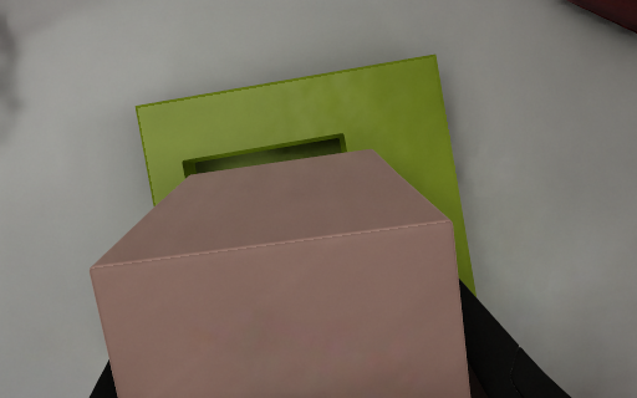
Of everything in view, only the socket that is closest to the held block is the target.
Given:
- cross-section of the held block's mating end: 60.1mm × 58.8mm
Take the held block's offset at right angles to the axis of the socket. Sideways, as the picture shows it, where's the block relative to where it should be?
Too far right
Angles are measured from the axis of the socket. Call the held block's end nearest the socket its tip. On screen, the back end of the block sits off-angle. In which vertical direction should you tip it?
Up
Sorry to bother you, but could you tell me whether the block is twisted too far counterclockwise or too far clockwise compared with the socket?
Clockwise
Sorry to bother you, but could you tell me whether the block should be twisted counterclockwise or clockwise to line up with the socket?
Counterclockwise
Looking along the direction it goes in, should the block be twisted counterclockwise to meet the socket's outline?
Yes.
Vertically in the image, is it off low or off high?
Low
